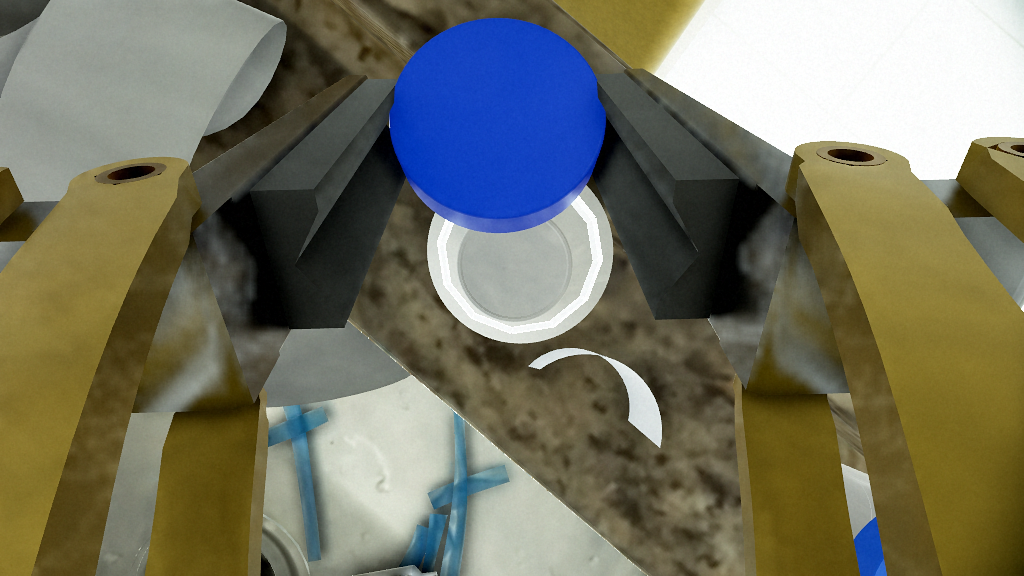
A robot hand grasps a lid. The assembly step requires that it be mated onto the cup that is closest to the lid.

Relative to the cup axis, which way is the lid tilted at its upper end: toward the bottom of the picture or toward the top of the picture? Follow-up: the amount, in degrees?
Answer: 9° up

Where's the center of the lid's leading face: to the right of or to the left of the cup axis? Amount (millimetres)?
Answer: 5.2 mm left

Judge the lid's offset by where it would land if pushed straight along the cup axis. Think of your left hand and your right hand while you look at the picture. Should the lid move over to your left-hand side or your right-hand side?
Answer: It should move over to the right-hand side.

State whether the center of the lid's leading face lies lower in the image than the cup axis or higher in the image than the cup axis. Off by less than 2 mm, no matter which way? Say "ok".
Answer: Higher

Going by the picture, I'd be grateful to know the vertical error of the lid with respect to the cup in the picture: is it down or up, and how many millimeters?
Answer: Up, 25.5 mm
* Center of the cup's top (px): (520, 250)
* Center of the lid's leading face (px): (498, 136)
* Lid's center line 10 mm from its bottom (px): (497, 114)
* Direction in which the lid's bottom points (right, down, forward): [-0.01, 0.18, 0.98]

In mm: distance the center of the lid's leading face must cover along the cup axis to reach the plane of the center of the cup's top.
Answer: Hard to tell from nearly end-on: roughly 0 to 9 mm. A look from the side would settle it.
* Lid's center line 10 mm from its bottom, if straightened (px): (498, 121)
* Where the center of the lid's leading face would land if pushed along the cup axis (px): (498, 144)
